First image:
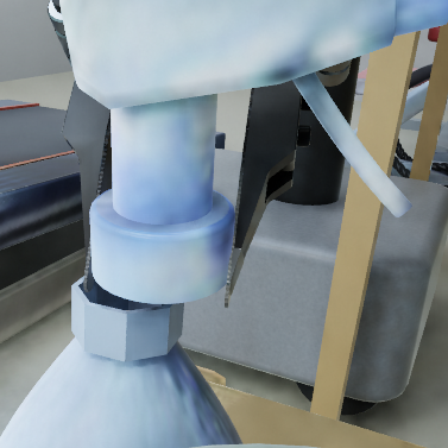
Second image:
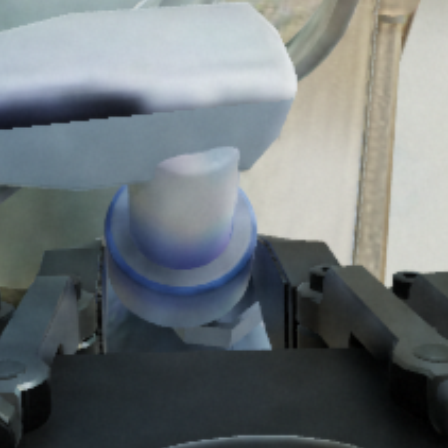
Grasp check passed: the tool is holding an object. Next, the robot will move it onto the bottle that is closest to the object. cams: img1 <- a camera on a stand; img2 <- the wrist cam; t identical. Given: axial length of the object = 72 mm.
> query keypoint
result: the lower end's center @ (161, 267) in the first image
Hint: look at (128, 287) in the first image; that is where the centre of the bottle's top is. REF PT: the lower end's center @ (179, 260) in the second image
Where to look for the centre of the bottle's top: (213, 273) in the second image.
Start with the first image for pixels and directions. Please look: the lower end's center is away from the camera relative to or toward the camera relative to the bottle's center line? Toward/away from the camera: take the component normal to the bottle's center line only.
toward

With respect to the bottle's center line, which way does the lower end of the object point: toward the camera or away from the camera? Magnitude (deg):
5° away

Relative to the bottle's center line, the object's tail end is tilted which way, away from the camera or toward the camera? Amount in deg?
5° toward
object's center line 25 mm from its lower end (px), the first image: (162, 165)
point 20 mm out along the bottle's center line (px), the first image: (131, 208)
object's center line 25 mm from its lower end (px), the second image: (182, 199)
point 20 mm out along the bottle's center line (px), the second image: (217, 236)
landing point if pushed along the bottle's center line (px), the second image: (178, 271)
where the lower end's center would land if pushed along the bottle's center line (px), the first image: (160, 293)

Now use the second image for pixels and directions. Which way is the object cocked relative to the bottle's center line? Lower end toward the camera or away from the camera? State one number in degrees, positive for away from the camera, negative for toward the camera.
-5

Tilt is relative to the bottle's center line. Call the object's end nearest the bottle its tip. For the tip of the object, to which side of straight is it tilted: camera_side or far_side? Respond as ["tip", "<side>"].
["tip", "camera_side"]
